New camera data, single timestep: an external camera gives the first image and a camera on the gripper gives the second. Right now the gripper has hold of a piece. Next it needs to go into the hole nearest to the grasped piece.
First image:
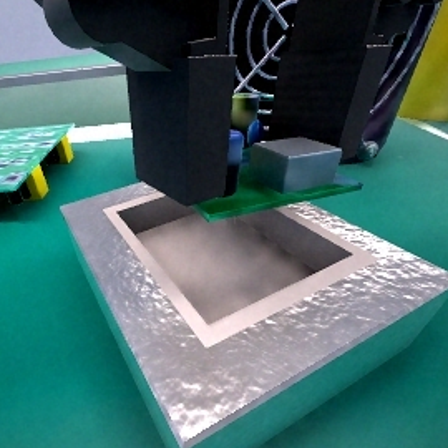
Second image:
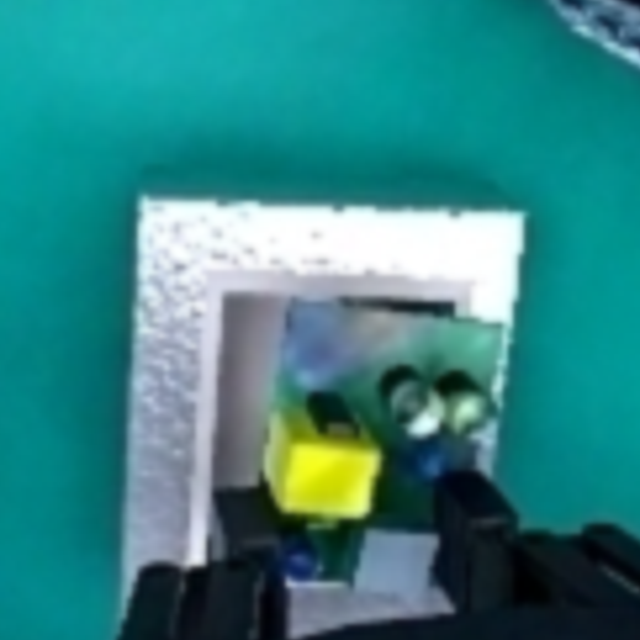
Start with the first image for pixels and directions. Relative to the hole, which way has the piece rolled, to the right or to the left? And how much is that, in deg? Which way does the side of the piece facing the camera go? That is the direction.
left, 6.0°

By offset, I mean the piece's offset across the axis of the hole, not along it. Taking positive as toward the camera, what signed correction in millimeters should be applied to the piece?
+6.4 mm

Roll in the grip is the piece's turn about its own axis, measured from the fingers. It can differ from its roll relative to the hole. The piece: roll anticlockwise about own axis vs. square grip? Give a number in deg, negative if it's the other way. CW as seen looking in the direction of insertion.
-10.1

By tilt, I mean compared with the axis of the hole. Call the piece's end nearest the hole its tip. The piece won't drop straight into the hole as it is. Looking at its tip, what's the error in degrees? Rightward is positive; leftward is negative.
-2.6°

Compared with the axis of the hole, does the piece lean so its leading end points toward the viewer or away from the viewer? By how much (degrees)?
toward, 4.9°

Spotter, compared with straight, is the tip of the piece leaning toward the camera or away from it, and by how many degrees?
Toward the camera, 4.9°

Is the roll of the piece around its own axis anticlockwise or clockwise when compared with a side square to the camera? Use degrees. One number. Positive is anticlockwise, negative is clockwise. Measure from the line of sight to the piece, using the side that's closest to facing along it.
+32.6

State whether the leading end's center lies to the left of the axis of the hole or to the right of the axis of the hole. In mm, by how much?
right, 1.8 mm

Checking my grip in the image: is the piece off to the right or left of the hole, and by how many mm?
Right, 1.8 mm
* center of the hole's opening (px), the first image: (216, 229)
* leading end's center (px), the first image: (226, 168)
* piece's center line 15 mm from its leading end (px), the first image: (233, 101)
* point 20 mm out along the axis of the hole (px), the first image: (219, 156)
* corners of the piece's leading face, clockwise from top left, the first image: (132, 154), (236, 140), (362, 189), (207, 222)
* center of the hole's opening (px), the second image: (327, 437)
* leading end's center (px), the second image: (371, 451)
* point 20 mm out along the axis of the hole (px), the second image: (341, 487)
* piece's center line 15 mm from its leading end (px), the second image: (394, 487)
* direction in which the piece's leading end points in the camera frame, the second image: [-0.08, -0.16, 0.98]
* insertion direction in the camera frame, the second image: [0.01, -0.20, 0.98]
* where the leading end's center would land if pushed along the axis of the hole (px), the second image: (360, 417)
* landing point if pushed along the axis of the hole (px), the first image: (223, 217)

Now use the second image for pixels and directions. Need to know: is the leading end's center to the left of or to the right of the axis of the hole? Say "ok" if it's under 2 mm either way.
right
